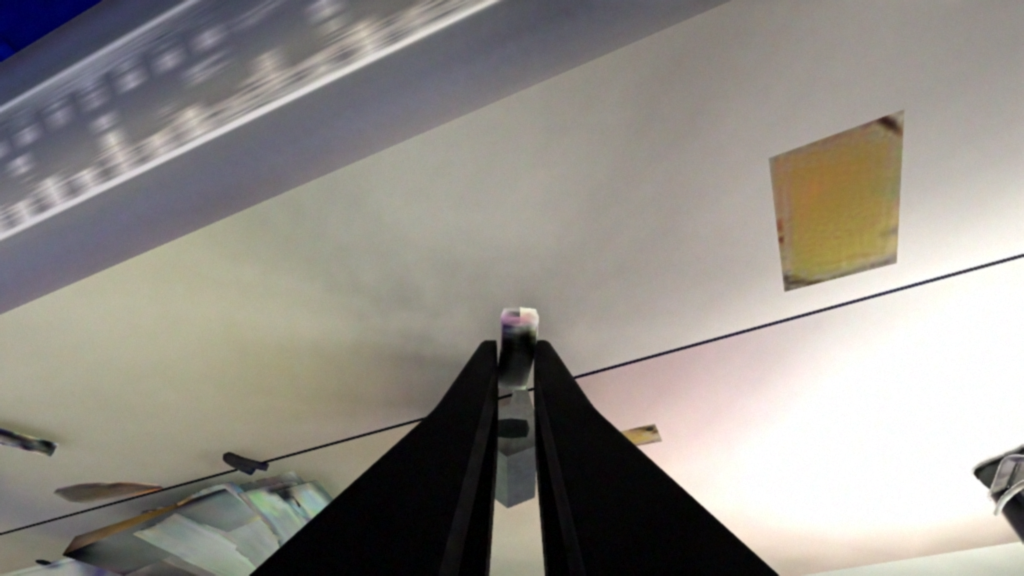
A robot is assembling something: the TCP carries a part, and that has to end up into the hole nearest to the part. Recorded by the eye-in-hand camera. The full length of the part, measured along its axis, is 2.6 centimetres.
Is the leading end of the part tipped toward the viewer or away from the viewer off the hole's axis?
Away

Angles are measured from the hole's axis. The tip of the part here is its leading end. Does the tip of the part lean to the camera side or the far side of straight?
It leans to the far side, by 9°.

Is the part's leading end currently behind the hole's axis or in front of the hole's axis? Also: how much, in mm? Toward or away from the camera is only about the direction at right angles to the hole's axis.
7.0 mm behind

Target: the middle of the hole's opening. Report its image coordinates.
(511, 428)

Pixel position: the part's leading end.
(512, 381)

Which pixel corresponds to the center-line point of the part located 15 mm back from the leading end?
(516, 346)

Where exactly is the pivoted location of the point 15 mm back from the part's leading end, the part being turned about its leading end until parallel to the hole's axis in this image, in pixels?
(512, 337)

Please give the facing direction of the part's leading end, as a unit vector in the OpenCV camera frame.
[-0.06, 0.63, 0.77]

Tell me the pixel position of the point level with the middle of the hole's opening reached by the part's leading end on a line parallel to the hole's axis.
(512, 403)

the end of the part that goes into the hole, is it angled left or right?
left

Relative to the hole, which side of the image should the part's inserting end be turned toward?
Right
